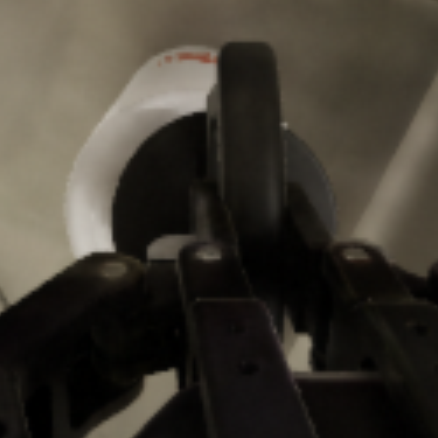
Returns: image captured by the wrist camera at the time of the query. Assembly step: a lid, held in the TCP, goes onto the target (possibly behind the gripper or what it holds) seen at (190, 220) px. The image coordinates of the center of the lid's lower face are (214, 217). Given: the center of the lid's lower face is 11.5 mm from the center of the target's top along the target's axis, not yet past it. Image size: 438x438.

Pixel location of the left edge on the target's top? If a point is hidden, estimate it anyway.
(69, 222)
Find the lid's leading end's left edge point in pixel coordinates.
(109, 220)
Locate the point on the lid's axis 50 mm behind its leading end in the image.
(242, 225)
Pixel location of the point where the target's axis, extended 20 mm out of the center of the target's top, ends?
(189, 241)
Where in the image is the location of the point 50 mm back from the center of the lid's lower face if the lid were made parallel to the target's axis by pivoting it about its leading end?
(220, 282)
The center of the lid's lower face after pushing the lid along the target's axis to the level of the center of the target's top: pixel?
(213, 206)
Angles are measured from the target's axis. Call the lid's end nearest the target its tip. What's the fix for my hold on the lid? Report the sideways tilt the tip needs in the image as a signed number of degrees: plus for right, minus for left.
7°
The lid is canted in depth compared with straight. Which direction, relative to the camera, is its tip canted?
Away from the camera
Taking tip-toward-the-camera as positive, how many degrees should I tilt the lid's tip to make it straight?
17 degrees
